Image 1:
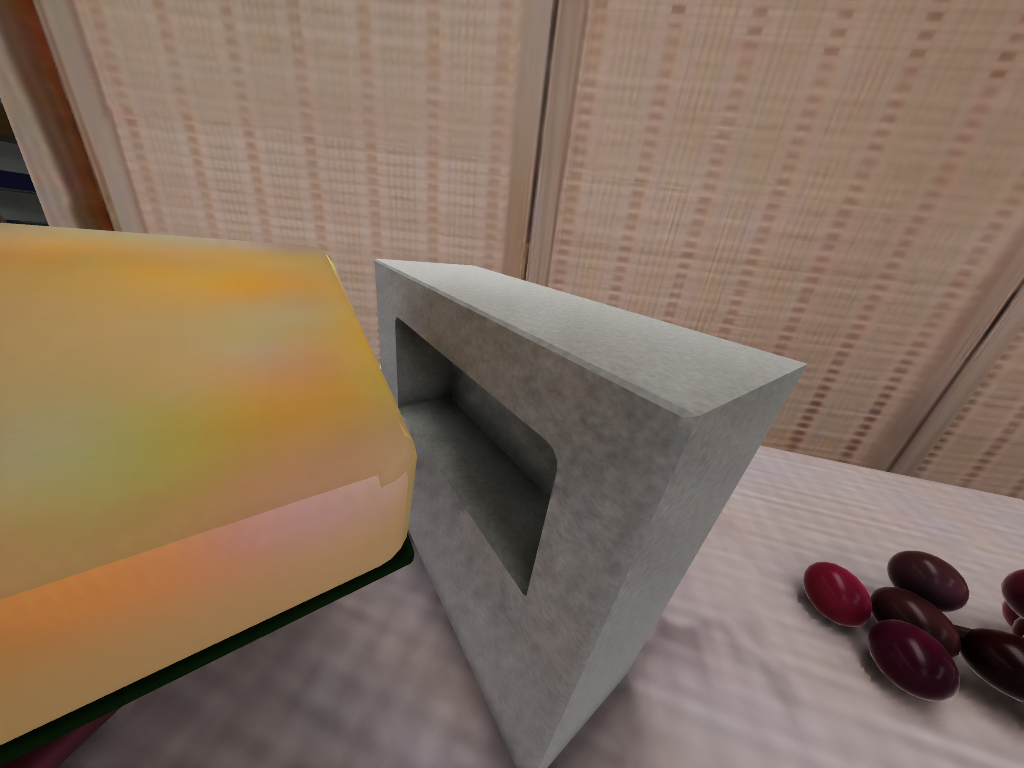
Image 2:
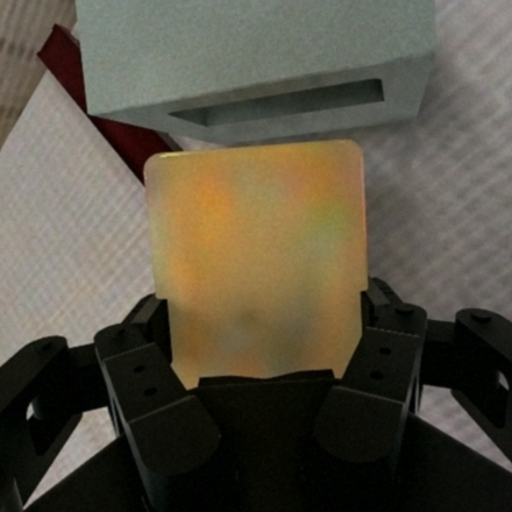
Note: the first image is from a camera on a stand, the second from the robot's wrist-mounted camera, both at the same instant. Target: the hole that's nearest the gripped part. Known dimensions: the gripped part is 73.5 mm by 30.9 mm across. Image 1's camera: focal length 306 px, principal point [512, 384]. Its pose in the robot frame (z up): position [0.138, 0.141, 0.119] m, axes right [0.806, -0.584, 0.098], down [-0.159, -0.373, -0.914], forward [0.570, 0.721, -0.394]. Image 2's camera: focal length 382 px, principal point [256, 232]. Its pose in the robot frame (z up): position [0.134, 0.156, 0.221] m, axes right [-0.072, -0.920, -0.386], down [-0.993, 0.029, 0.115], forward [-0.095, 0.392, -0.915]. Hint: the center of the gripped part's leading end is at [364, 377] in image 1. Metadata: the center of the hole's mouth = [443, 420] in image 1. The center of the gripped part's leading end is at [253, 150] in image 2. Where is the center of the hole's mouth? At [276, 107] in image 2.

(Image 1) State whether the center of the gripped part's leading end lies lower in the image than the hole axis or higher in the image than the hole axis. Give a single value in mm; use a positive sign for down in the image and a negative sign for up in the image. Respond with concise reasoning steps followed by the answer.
Leading end at [364, 377], hole at [443, 420]
Gap along the axis ≈ 16.7 mm
Pushed straight in, it lands at [435, 367]
Its miss has a component of 53.8 px up in the image
Scale that way ≈ 3.88 px/mm
Offset = 53.8 / 3.88 = 13.9 mm
So: -13.9
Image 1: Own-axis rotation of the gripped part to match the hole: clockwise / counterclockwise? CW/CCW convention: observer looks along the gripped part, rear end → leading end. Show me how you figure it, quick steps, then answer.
Across its leading end, its midline runs from [362, 317] to [366, 422]
Matched to the hole, that would run from [357, 309] to [370, 433]
So it's rolled about 16° clockwise
So: Counterclockwise
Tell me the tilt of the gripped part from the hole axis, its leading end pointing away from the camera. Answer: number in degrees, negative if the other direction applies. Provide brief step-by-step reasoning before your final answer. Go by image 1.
If it were straight, the gripped part would be seen about 80° from end-on
It's seen about 81° from end-on
Its rear end leans 81 - 80 = 1° farther from the camera, so its leading end points closer to the camera
So: -1
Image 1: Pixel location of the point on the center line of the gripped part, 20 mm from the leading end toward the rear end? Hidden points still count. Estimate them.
[249, 393]
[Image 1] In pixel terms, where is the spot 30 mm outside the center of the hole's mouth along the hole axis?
[306, 454]
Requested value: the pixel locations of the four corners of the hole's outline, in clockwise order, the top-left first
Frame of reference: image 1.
[394, 314], [561, 452], [525, 598], [398, 408]
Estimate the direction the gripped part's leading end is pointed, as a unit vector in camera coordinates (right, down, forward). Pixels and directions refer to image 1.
[0.81, -0.16, 0.56]
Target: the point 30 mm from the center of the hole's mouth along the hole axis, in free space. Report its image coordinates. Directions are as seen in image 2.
[281, 185]
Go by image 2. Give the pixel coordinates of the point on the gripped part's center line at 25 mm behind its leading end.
[257, 218]
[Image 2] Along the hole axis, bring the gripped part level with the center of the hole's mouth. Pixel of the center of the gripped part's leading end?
[249, 103]
